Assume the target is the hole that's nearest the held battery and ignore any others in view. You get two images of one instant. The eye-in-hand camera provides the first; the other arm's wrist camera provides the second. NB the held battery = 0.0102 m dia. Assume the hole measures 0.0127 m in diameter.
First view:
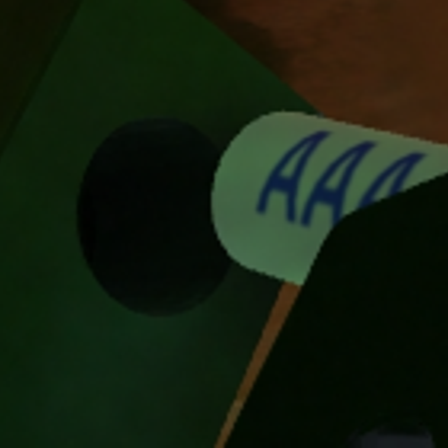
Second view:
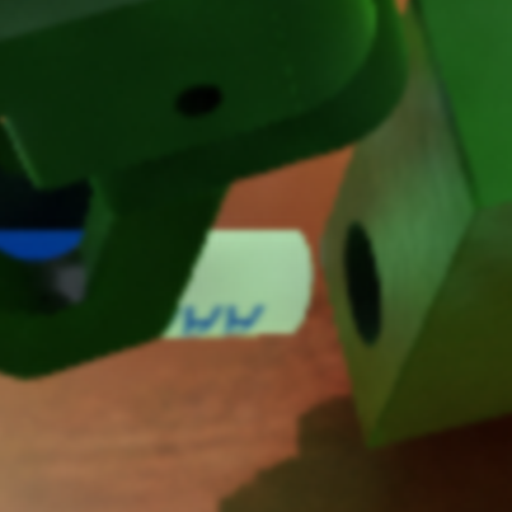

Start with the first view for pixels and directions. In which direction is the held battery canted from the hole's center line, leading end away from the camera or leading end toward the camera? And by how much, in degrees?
away, 3°

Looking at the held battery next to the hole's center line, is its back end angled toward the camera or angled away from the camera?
toward

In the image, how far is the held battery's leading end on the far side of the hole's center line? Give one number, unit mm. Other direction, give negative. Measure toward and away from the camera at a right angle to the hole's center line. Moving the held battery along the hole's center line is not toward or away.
4.7

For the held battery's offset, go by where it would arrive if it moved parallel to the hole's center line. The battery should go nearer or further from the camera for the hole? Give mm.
Nearer, 4.7 mm.

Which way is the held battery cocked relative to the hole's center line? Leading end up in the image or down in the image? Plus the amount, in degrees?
up, 13°

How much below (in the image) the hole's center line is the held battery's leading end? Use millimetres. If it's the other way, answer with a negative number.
-0.9

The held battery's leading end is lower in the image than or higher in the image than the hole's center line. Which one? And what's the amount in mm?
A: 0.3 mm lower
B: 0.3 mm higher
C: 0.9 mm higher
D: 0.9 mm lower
C

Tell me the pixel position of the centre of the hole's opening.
[161, 215]

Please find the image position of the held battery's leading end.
[274, 190]

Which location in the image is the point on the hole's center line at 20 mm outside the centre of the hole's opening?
[373, 195]

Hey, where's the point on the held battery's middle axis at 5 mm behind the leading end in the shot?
[322, 204]

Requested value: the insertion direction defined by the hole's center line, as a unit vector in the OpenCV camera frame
[-0.69, 0.14, 0.71]

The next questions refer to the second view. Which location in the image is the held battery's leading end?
[295, 281]

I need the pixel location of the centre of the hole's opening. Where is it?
[362, 283]

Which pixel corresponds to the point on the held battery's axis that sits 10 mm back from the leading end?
[202, 282]

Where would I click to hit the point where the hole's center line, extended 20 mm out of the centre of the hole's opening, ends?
[165, 324]

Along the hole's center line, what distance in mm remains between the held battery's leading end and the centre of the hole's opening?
5.7 mm

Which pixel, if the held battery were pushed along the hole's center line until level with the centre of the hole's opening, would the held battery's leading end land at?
[348, 270]

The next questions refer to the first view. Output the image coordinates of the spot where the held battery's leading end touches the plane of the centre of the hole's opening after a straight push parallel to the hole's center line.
[218, 196]
